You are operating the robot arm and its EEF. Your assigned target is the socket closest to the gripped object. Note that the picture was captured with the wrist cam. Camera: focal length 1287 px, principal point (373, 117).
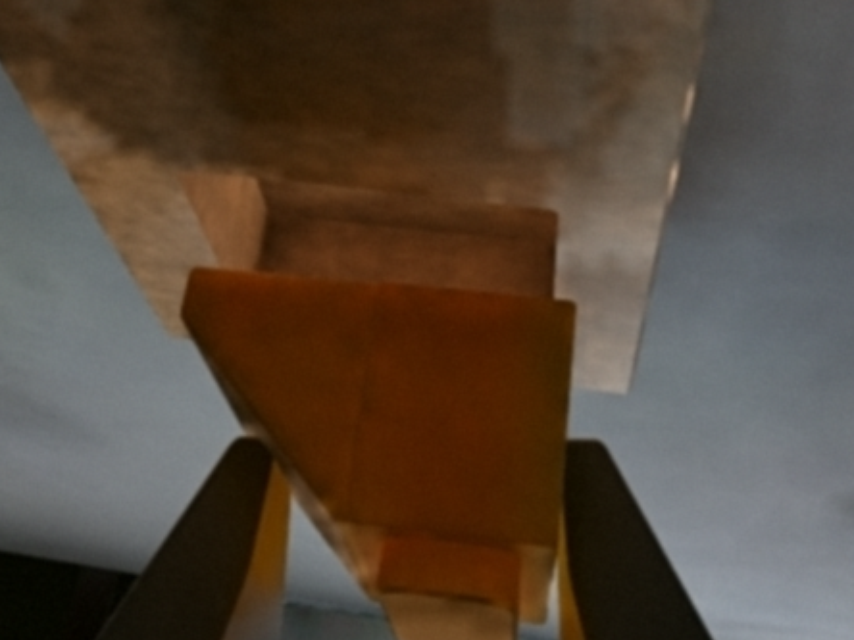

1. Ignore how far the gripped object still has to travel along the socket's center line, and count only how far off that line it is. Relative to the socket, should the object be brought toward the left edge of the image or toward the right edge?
It should be brought toward the left edge.
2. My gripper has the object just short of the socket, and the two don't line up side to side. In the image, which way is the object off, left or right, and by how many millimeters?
Right, 2.6 mm
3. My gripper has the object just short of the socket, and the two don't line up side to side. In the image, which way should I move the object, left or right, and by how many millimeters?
Left, 2.6 mm
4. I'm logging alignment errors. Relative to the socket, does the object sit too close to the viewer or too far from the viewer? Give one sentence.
It sits too close to the viewer.
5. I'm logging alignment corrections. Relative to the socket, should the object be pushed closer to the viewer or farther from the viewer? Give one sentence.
It should be pushed farther from the viewer.
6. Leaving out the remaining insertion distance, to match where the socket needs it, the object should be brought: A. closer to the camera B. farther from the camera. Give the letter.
B
